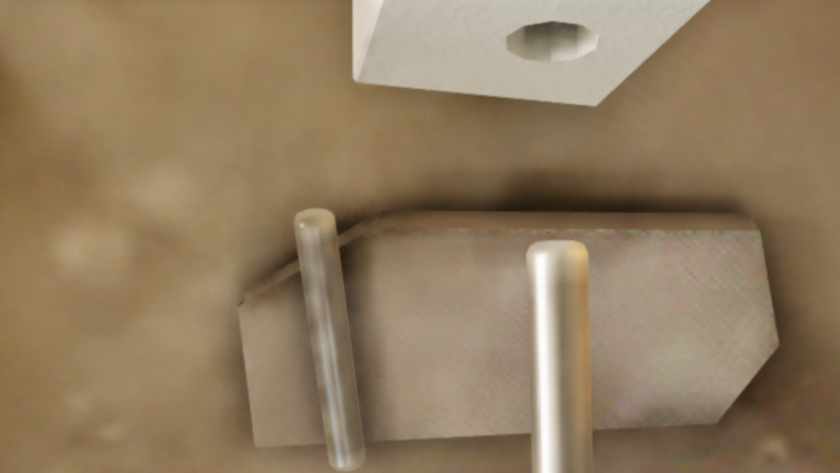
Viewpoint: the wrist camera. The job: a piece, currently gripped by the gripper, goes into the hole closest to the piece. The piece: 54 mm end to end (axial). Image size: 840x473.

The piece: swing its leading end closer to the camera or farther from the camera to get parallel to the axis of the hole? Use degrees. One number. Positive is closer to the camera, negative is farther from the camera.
-8
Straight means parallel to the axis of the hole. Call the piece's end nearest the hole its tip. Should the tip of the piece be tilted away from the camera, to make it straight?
Yes
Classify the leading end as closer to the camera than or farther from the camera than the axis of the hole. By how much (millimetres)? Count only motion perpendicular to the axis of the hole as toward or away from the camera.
1.8 mm farther
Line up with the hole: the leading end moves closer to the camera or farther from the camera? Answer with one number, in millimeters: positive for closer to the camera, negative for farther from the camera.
+1.8
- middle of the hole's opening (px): [551, 42]
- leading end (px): [556, 241]
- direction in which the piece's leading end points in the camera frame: [-0.02, -1.00, -0.06]
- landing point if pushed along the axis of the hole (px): [551, 49]
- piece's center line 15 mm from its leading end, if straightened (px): [559, 372]
